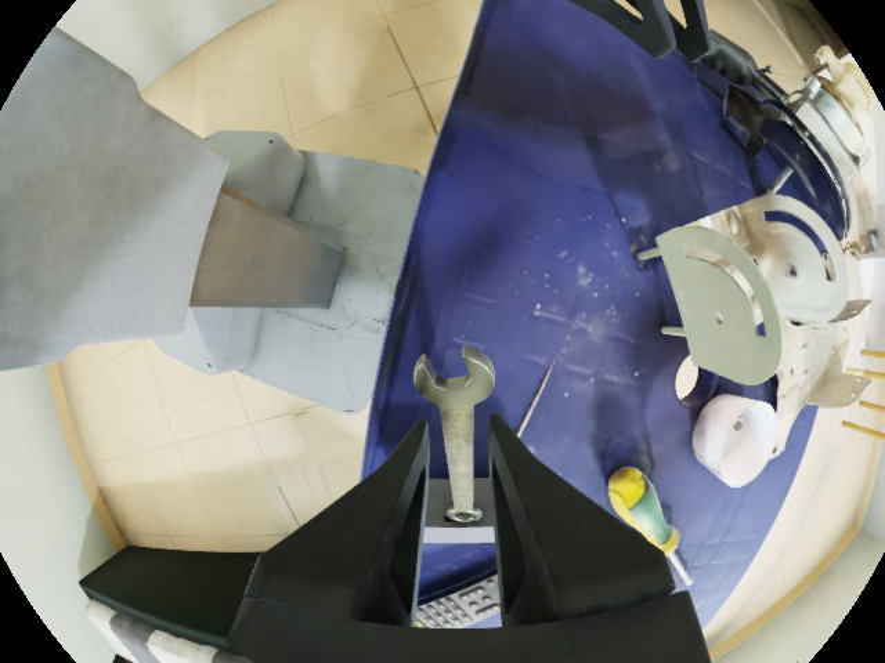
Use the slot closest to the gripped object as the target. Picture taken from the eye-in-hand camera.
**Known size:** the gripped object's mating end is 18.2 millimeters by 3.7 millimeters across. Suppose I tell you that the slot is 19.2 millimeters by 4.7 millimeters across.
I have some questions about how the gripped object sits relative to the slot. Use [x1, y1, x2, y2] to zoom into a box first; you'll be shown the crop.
[400, 420, 540, 560]
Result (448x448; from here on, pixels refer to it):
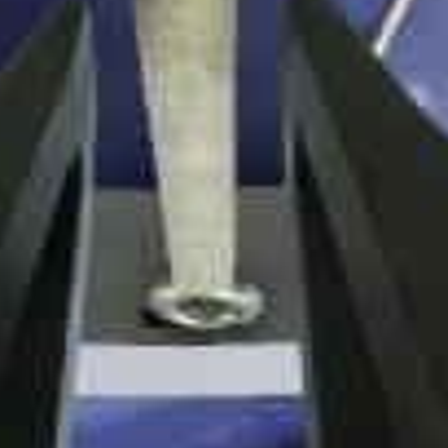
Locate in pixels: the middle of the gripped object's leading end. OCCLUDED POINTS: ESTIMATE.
x=206, y=320
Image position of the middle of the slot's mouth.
x=195, y=316
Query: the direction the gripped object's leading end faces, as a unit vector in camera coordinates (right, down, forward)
[0.08, 0.78, 0.62]
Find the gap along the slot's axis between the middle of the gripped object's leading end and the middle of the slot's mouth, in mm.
2.4 mm
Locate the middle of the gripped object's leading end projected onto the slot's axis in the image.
x=194, y=309
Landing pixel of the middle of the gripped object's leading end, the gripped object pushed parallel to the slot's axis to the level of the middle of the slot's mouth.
x=206, y=326
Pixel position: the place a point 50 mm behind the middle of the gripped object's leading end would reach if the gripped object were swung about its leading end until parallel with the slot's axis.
x=200, y=143
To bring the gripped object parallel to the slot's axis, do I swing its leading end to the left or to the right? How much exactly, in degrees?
left, 1°
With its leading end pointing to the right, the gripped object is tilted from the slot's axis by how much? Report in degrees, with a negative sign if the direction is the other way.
1
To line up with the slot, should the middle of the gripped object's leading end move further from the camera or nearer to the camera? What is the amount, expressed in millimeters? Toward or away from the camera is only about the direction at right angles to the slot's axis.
further, 2.2 mm
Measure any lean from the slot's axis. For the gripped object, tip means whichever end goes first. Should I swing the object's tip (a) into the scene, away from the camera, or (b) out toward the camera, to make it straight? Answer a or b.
b
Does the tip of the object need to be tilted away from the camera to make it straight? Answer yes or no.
no
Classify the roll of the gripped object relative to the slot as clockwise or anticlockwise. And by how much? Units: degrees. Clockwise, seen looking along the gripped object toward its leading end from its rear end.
clockwise, 2°
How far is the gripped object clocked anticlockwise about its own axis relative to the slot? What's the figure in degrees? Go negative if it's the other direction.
-2
